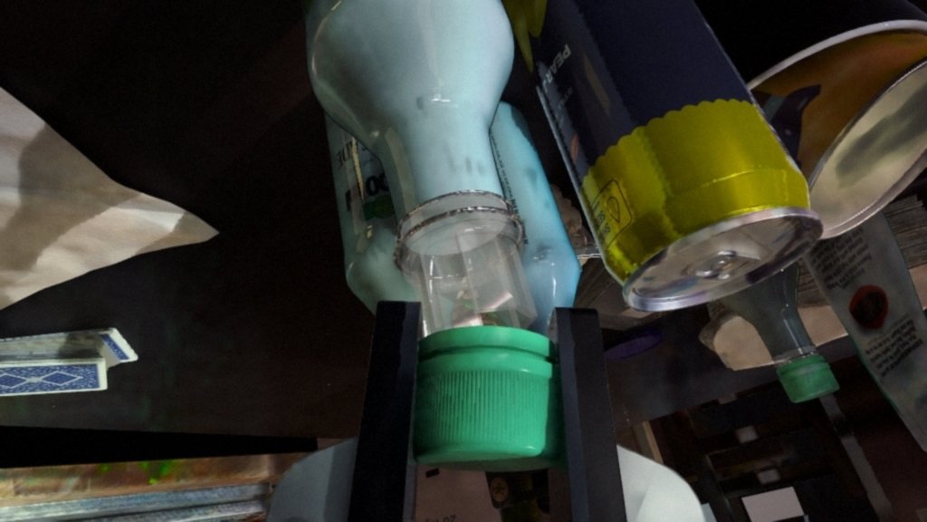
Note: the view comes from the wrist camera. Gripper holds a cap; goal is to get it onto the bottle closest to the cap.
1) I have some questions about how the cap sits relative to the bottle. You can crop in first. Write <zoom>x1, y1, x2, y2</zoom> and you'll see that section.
<zoom>340, 220, 620, 500</zoom>
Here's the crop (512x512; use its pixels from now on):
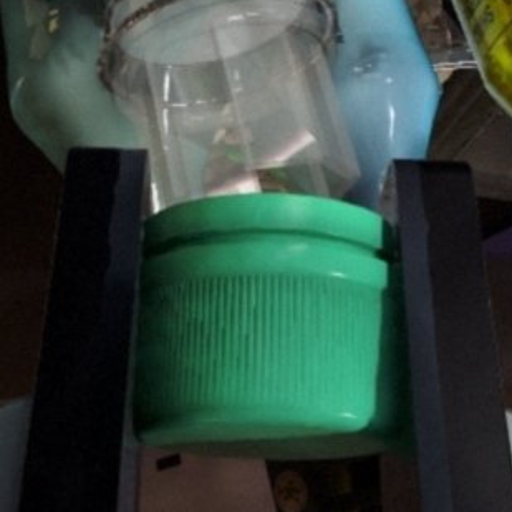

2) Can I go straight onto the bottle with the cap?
Not yet. Tilt the cap's back end 14° right, pivoting on its leading end. Then push it straight on.

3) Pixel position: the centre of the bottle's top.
[258, 201]

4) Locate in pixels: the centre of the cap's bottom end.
[267, 237]

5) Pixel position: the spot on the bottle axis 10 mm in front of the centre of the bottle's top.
[283, 299]

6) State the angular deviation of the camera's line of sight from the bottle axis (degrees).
71

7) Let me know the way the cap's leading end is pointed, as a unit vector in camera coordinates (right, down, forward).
[0.03, -0.89, 0.46]

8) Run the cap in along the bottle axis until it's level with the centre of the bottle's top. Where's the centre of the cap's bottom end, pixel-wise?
[258, 201]
